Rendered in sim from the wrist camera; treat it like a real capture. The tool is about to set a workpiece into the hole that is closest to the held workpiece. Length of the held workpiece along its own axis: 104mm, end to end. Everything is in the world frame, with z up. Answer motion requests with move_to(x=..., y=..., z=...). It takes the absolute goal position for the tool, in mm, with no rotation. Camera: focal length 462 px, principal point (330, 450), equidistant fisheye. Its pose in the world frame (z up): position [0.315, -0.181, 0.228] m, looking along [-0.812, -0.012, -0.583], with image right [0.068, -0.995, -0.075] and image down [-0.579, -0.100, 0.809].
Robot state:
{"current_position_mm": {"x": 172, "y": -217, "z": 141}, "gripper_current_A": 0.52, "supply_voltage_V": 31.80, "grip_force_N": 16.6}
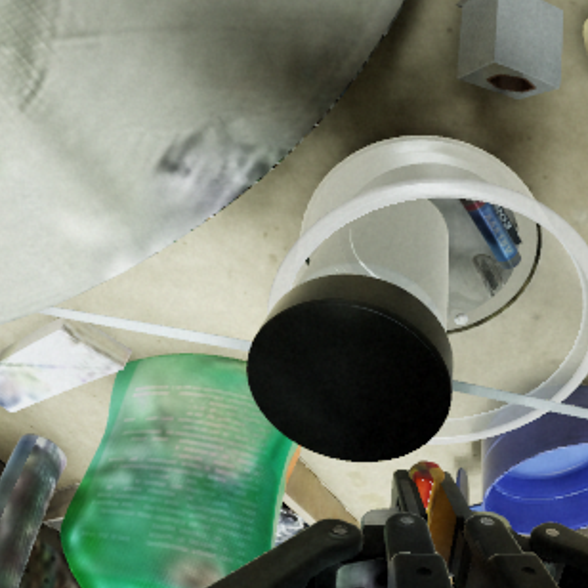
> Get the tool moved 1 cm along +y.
move_to(x=172, y=-207, z=141)
